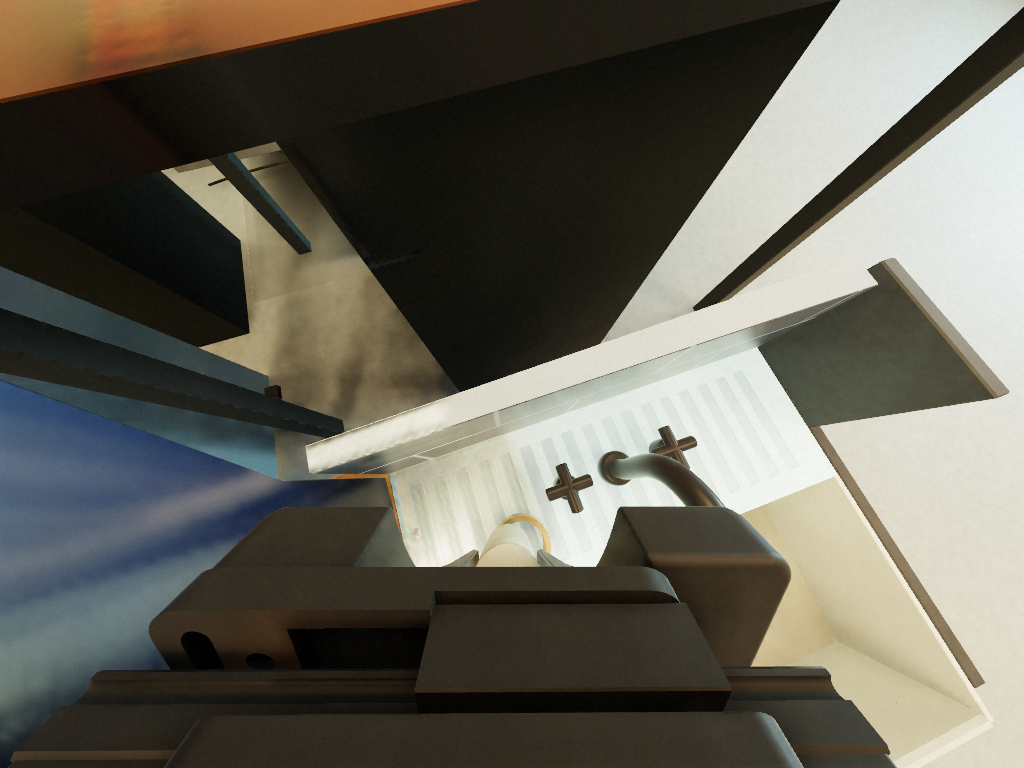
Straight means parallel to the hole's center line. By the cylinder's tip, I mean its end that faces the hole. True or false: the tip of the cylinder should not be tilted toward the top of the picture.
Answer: False
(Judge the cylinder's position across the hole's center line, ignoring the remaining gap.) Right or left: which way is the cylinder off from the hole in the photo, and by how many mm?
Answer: Left, 9.6 mm
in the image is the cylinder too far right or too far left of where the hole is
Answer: too far left
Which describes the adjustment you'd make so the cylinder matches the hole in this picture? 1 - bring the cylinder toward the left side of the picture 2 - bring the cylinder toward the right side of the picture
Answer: 2
